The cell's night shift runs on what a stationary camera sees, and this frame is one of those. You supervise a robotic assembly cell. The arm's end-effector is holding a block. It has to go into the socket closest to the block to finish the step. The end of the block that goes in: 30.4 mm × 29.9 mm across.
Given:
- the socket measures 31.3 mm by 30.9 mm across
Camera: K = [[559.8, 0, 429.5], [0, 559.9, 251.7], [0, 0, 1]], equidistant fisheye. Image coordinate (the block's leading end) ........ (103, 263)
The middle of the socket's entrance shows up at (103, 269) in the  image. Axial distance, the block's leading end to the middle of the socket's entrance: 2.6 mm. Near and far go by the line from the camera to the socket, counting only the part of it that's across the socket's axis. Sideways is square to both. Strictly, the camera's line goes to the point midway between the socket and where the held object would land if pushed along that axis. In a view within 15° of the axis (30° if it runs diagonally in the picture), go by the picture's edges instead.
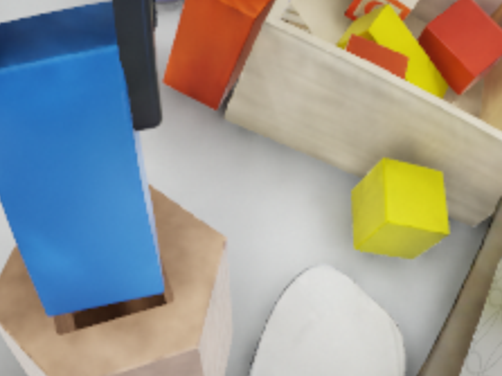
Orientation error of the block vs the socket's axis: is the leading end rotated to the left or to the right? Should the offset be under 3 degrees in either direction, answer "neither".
neither
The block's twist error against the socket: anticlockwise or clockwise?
The twist error is clockwise.
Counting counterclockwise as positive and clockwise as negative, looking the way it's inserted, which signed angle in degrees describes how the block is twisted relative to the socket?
-7°
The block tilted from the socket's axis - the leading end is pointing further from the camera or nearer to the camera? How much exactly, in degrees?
9 degrees nearer
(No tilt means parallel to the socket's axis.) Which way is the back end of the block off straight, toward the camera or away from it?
Away from the camera, by 9°.
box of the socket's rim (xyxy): [42, 212, 175, 337]
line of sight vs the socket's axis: 41 degrees
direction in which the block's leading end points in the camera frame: [-0.15, 0.74, 0.66]
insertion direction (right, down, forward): [-0.24, 0.64, 0.73]
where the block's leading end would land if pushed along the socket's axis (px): (105, 270)
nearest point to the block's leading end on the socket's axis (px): (101, 263)
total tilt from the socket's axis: 9 degrees
